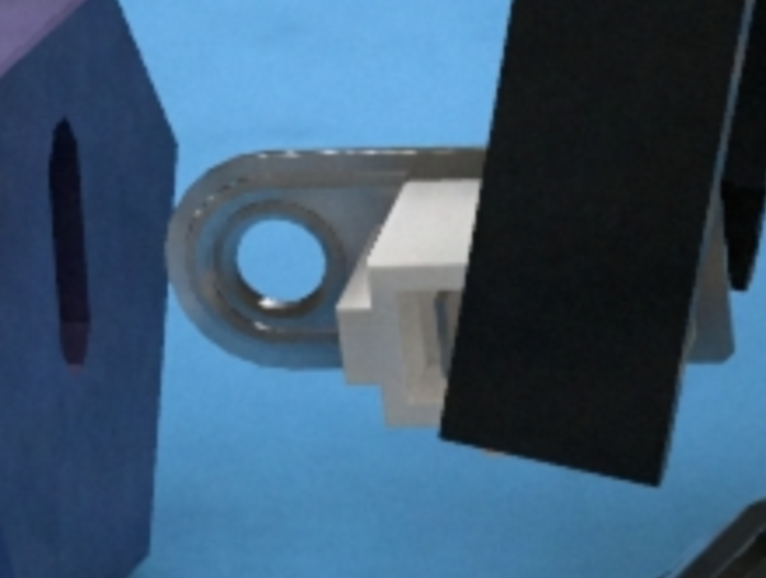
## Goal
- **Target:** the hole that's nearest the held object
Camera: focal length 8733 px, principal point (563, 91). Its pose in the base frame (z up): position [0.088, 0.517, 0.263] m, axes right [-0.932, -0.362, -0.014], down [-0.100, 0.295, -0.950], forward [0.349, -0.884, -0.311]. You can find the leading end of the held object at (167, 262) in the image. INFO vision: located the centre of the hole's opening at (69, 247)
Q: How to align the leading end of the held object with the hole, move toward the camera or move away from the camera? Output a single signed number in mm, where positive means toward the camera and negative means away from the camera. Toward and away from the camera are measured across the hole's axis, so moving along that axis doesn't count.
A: 0.1
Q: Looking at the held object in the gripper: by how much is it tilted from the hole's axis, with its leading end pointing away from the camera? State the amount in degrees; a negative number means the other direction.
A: -9
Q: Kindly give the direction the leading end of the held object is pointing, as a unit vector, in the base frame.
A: [0.98, 0.19, -0.07]
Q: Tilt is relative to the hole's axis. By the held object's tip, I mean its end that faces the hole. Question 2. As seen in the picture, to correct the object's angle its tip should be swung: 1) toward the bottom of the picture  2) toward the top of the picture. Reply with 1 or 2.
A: 2
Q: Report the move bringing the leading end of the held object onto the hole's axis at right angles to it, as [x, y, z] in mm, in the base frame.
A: [0.0, 0.0, 0.3]
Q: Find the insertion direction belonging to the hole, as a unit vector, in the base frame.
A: [1.00, 0.00, 0.00]
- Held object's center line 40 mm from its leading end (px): (712, 252)
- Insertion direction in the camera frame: [-0.93, -0.10, 0.35]
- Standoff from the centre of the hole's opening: 7.8 mm
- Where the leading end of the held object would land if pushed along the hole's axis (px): (69, 251)
